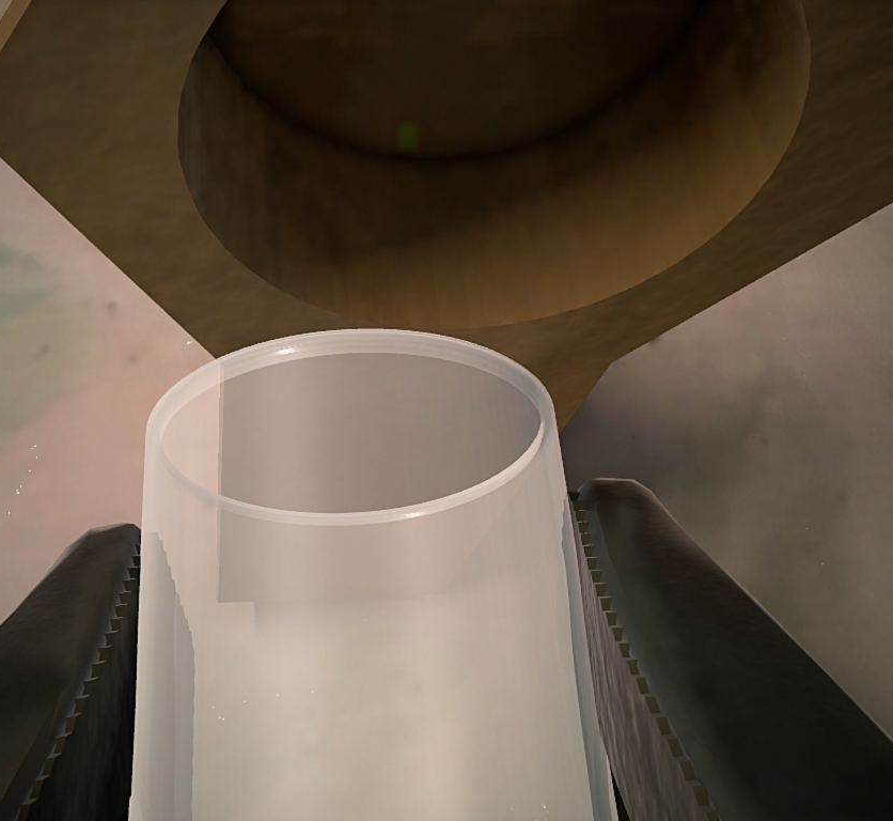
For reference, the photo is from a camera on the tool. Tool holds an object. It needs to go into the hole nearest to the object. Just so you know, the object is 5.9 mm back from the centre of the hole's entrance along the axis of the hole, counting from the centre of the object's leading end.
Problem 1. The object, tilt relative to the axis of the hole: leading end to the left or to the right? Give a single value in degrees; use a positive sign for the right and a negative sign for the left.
1
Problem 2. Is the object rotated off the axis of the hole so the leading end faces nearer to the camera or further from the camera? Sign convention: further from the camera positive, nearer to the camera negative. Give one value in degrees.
0
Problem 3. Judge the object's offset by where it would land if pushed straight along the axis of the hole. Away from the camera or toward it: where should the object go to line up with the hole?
Toward it
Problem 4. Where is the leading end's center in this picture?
[355, 438]
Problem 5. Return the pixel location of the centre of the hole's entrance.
[495, 158]
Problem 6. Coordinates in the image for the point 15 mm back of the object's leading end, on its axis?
[368, 673]
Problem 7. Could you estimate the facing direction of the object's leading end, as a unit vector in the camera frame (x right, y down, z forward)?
[-0.09, -0.87, 0.48]
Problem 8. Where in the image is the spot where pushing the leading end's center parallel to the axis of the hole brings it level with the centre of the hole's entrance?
[349, 360]
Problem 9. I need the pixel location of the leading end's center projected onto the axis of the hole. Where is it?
[511, 250]
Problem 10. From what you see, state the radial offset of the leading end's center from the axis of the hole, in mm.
20.3 mm
